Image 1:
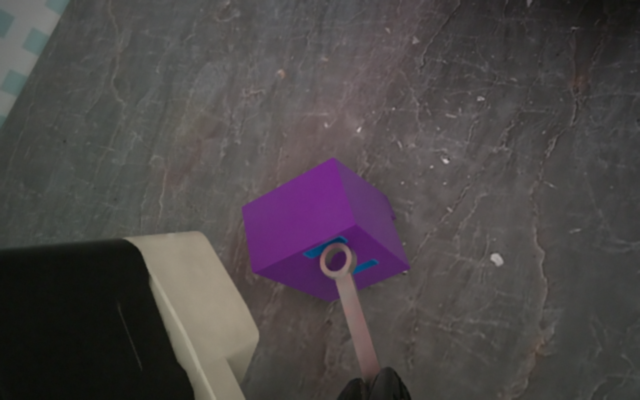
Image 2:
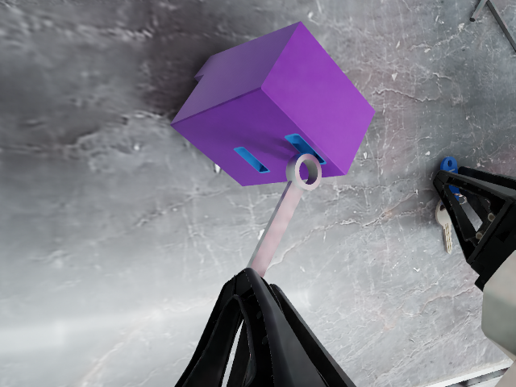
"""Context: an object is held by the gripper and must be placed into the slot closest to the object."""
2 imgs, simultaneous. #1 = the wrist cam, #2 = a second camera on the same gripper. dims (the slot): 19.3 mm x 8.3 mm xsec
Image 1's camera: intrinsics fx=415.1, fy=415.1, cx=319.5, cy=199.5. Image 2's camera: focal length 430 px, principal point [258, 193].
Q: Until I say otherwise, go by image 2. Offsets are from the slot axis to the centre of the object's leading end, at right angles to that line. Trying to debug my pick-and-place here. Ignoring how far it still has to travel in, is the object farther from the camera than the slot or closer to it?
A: Farther
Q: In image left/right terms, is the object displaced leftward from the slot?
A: No
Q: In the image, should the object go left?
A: Yes
